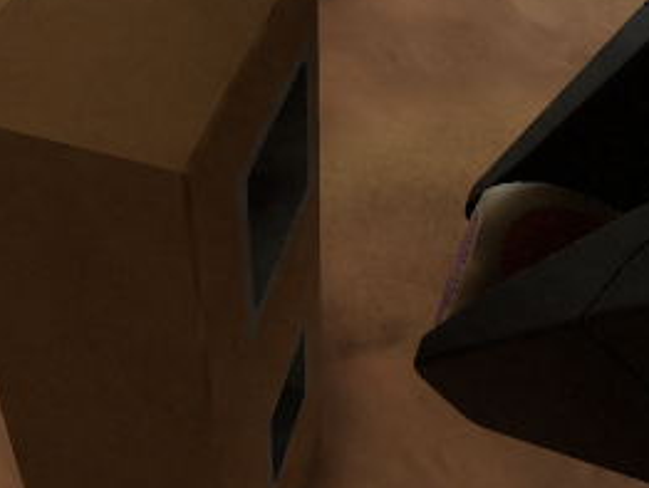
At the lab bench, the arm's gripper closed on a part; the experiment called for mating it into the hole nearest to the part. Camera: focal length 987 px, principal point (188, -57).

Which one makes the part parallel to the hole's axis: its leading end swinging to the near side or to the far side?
Far side
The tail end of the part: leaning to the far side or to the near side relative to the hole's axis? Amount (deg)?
7° to the far side
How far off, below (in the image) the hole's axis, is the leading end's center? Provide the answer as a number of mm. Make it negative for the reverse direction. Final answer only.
+5.2
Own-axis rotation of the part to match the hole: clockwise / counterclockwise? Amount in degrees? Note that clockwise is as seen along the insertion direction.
14° clockwise
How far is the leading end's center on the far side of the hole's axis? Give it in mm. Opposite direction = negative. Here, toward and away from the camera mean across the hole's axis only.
-12.5
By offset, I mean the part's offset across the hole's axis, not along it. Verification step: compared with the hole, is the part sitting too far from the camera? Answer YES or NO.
NO
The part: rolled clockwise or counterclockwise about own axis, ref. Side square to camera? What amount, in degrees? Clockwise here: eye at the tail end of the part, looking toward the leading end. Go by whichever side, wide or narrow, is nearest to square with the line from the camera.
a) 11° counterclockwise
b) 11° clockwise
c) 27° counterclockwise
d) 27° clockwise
d
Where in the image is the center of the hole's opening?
(280, 182)
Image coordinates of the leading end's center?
(456, 267)
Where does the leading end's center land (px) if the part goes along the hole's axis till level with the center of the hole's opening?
(251, 214)
